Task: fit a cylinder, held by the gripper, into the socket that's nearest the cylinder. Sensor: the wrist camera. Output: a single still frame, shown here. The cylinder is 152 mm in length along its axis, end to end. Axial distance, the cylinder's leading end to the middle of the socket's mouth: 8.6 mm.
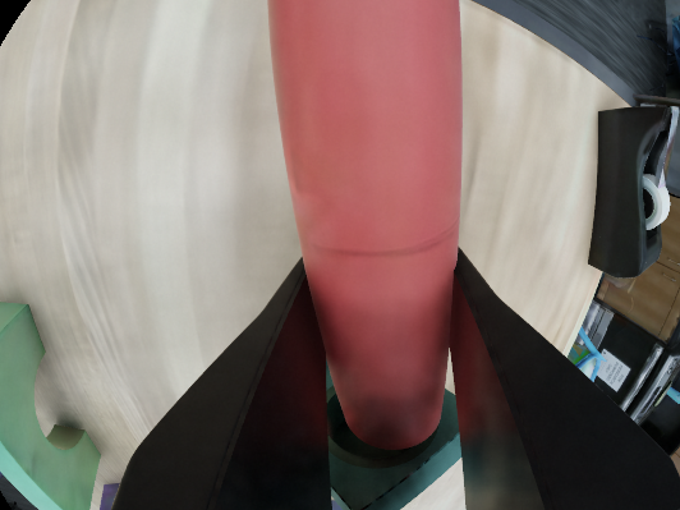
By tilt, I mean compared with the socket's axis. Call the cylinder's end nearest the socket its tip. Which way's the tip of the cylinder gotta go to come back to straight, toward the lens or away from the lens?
Toward

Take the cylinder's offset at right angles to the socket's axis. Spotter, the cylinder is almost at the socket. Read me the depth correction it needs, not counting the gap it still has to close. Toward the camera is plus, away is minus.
-3.9 mm

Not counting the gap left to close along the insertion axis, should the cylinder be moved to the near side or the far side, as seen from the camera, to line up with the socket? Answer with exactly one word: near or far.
far
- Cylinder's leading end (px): (392,408)
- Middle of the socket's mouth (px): (374,415)
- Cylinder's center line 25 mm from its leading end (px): (388,368)
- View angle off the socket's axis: 37°
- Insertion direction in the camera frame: [0.05, 0.90, 0.44]
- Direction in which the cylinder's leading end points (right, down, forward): [0.05, 0.85, 0.52]
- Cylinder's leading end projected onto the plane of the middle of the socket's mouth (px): (393,420)
